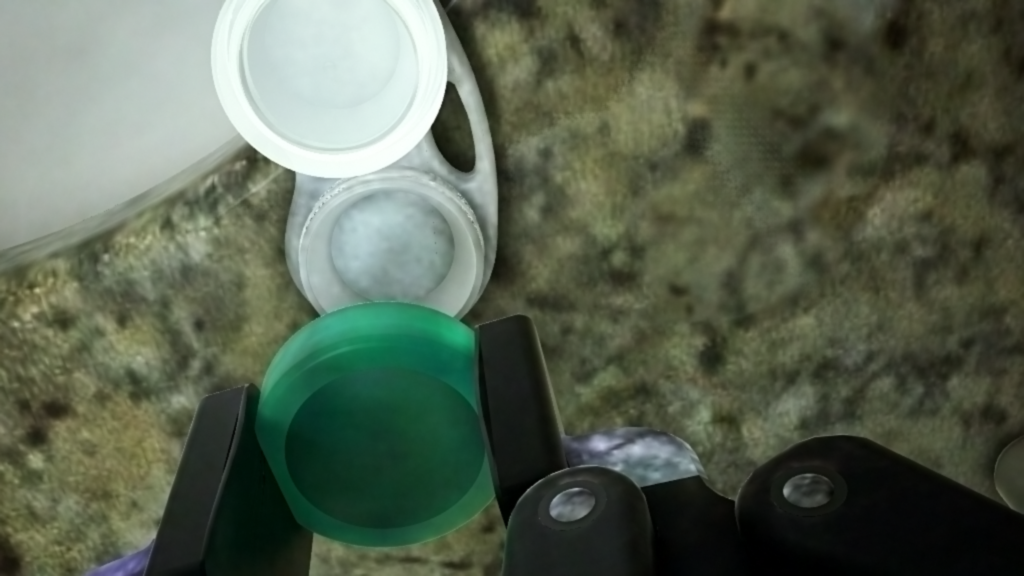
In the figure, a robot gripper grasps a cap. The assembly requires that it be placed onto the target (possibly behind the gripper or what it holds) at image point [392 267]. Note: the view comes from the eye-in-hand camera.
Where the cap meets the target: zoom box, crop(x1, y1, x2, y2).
crop(180, 76, 680, 576)
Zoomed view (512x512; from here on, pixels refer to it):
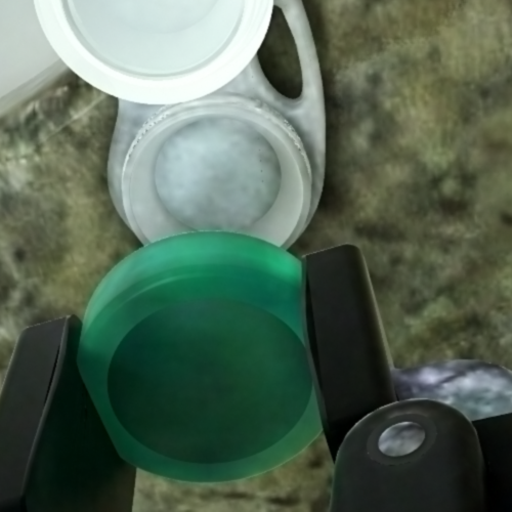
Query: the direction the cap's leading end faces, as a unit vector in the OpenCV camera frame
[-0.10, -0.48, 0.87]
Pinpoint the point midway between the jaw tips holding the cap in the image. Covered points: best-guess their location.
(212, 345)
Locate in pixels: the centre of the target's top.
(217, 195)
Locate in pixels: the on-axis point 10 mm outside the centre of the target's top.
(215, 226)
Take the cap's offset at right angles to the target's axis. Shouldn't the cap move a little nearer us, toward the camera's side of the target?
Yes
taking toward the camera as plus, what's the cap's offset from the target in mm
-6.3 mm
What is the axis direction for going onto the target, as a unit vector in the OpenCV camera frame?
[-0.07, -0.43, 0.90]
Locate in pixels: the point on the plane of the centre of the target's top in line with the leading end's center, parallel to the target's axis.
(216, 235)
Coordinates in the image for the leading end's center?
(210, 339)
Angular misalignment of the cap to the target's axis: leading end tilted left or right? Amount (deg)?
left, 2 deg
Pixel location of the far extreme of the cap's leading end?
(204, 438)
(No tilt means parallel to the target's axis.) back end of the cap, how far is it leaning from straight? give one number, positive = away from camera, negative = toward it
+3°
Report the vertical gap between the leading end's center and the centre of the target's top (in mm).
28.2 mm
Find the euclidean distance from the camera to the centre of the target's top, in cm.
16.2 cm
